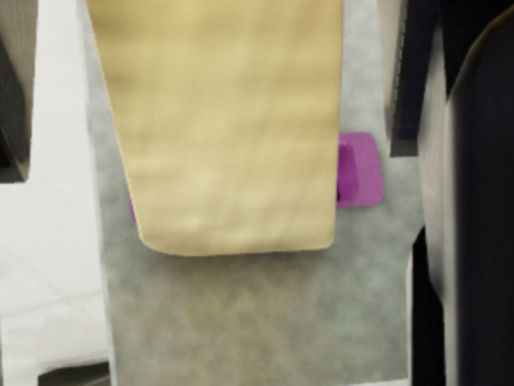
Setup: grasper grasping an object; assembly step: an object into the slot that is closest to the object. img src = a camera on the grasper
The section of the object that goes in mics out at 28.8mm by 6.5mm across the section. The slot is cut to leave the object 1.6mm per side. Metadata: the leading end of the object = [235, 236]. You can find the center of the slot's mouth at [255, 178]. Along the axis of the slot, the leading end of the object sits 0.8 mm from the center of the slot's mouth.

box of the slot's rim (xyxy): [149, 139, 361, 219]
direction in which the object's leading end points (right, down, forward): [0.00, 0.33, 0.94]
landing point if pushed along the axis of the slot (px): [235, 237]
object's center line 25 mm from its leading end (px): [234, 188]
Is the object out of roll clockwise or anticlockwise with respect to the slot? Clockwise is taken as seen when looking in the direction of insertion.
clockwise
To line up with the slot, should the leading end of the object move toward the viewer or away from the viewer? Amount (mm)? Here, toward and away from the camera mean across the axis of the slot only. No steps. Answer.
10 mm away
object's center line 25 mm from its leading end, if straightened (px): [250, 189]
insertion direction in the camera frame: [-0.09, 0.32, 0.94]
